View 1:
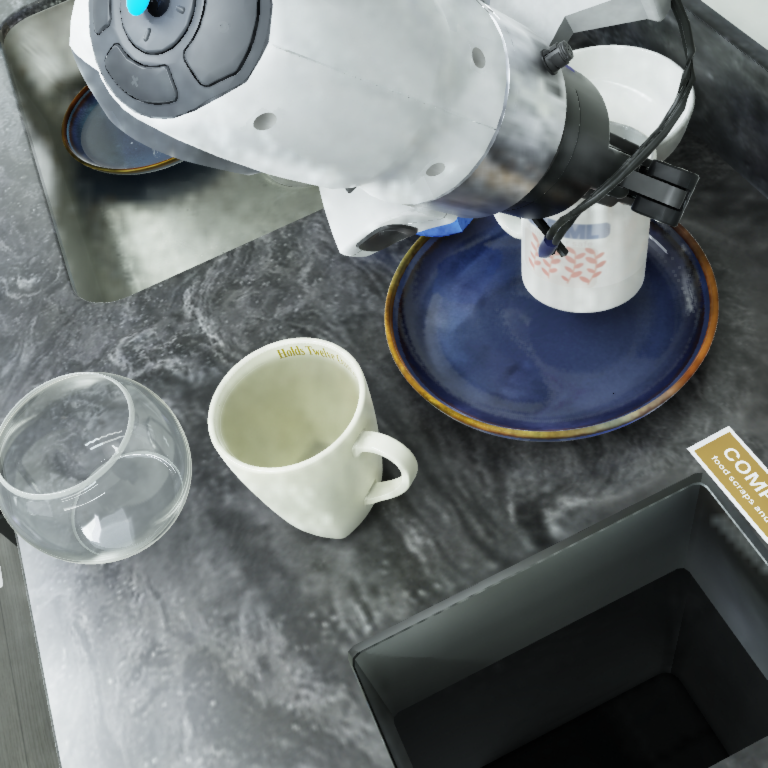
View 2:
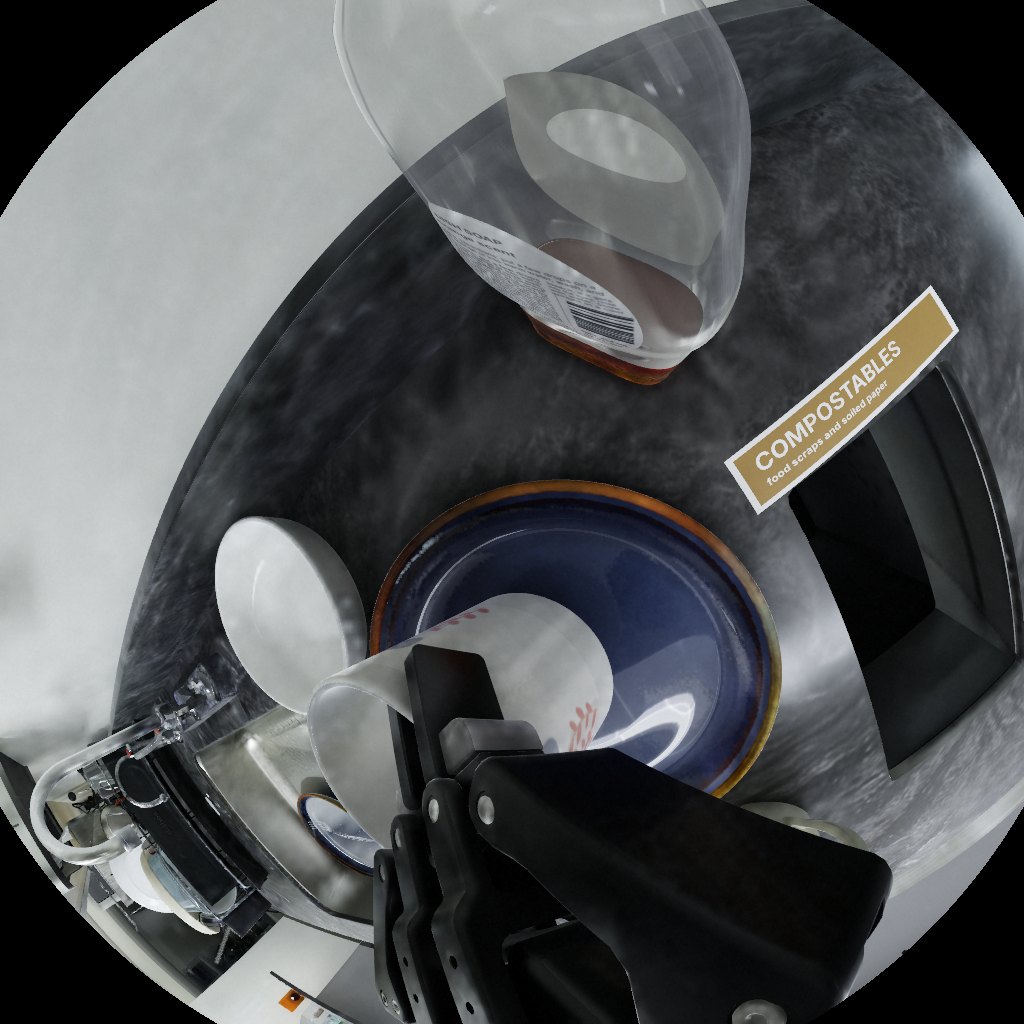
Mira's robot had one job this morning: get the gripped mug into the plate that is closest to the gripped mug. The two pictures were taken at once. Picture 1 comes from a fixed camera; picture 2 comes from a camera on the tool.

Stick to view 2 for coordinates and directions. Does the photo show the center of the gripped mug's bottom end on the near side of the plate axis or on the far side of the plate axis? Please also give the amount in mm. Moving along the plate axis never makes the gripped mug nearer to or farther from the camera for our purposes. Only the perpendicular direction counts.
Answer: Near side, 19 mm

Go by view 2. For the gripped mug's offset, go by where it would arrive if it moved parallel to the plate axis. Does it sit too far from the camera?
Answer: No.

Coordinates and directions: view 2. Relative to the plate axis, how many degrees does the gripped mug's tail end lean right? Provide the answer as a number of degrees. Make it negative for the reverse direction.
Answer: -10.4

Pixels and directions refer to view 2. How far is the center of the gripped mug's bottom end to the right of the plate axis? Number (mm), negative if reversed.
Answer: -19

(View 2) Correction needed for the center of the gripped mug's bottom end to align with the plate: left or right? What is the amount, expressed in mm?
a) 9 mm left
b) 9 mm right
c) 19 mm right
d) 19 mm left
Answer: c
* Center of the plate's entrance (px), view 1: (545, 298)
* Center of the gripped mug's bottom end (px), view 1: (582, 275)
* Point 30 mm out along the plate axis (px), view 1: (543, 269)
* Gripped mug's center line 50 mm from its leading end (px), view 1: (585, 214)
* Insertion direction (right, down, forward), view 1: [0.19, 0.56, 0.80]
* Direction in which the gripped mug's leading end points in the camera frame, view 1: [0.12, 0.70, 0.70]
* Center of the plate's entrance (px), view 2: (558, 704)
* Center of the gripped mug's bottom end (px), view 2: (530, 673)
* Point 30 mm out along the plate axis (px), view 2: (543, 739)
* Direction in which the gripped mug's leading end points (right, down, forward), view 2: [0.48, -0.09, 0.87]
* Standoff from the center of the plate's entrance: 12 mm
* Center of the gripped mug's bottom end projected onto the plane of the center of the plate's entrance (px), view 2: (536, 662)
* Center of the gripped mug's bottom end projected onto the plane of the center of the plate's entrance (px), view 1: (582, 286)

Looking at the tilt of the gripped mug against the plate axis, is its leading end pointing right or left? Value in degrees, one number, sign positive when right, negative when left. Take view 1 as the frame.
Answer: -3.2
